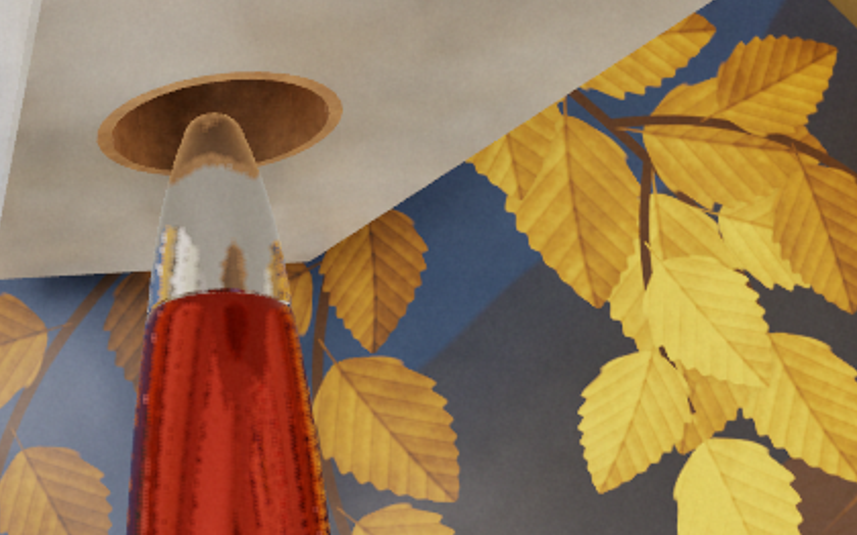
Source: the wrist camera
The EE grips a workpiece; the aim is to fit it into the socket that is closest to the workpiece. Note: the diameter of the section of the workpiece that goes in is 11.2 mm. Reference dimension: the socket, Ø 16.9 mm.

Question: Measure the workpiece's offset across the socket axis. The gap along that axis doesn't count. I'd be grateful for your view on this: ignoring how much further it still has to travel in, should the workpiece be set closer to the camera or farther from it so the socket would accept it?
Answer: farther

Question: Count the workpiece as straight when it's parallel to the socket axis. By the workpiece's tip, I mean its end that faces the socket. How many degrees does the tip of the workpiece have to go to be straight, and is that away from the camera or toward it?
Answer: 11°, toward the camera

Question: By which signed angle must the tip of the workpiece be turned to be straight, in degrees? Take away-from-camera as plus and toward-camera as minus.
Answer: -11°

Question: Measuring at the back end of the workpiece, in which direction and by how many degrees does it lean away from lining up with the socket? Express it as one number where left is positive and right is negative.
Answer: +6°

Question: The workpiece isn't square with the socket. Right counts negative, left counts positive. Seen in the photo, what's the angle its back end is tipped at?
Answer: 6°

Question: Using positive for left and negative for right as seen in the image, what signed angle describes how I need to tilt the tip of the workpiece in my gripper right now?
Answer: 6°
